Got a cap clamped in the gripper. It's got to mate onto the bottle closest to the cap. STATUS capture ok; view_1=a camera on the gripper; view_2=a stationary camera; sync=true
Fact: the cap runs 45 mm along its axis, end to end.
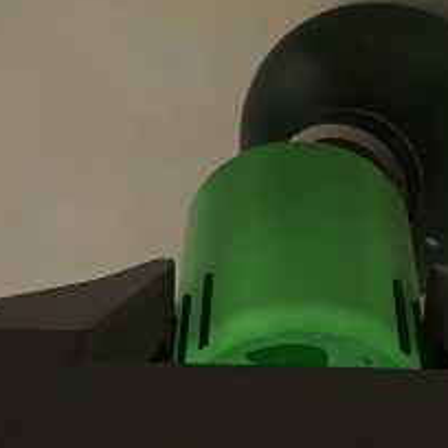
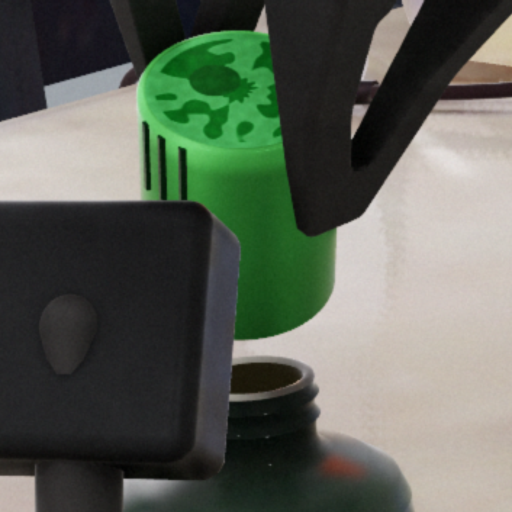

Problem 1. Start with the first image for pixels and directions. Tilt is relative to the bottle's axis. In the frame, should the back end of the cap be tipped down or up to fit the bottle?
up
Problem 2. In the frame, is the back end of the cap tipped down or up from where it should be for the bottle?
down
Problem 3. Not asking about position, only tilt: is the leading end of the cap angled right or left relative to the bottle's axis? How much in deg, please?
left, 20 deg
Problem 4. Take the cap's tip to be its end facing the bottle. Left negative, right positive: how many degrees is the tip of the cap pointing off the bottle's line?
-20°
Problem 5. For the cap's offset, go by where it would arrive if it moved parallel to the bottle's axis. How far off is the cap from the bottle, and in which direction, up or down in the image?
0.8 mm down
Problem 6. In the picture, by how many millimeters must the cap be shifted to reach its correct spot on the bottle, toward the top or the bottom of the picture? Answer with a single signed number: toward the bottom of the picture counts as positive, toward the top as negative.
-0.8 mm
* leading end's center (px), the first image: (297, 234)
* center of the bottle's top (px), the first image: (336, 194)
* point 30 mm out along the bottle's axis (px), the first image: (274, 249)
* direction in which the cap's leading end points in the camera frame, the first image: [-0.01, -0.57, 0.82]
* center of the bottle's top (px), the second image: (249, 374)
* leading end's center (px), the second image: (239, 276)
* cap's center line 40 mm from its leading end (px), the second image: (239, 111)
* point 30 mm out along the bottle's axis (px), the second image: (238, 225)
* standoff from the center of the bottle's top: 20.1 mm
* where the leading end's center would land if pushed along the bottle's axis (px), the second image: (247, 375)
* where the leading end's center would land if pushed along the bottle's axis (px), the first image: (336, 199)
